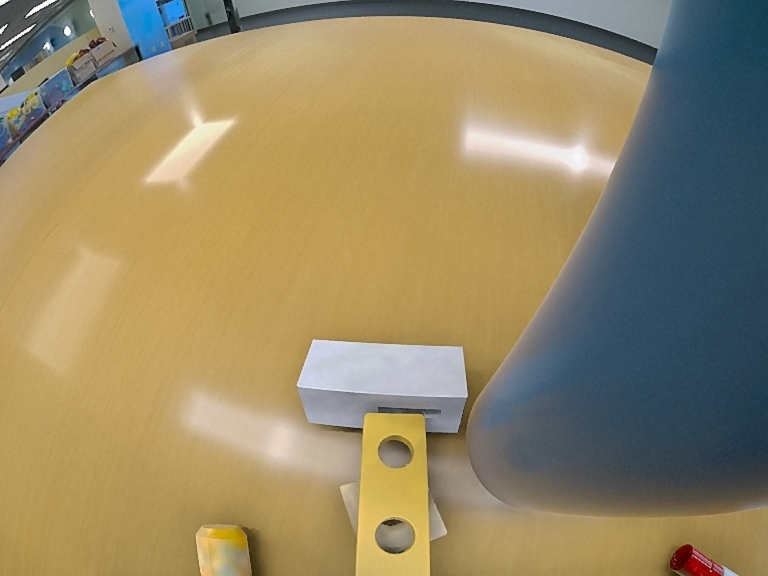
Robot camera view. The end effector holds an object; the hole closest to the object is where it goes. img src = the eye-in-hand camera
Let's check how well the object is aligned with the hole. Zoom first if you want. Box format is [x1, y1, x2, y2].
[240, 316, 500, 576]
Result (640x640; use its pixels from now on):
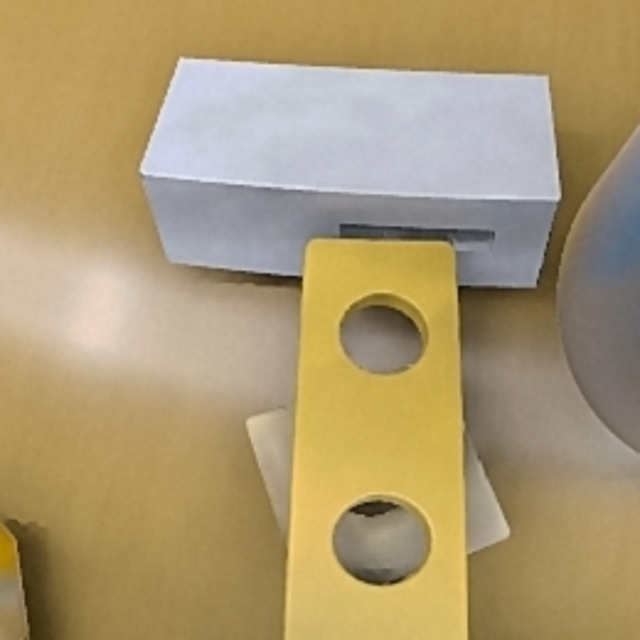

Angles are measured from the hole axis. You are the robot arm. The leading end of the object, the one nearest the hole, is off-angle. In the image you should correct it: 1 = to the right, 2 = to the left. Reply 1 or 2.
1

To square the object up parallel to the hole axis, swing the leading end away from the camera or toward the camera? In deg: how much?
away, 9 deg

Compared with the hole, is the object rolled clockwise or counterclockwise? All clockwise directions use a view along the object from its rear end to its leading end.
clockwise

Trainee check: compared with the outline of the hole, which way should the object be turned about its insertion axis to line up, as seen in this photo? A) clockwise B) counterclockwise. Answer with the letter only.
B

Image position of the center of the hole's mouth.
(416, 238)

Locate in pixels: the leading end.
(381, 243)

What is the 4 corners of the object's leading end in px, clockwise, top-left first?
(310, 231), (455, 240), (448, 254), (308, 245)

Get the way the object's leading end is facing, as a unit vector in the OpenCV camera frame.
[0.03, -0.67, 0.74]

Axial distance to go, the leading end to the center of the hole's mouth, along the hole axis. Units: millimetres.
2 mm

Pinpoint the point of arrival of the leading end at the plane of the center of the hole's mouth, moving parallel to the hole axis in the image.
(381, 235)

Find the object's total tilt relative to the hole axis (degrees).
9 deg
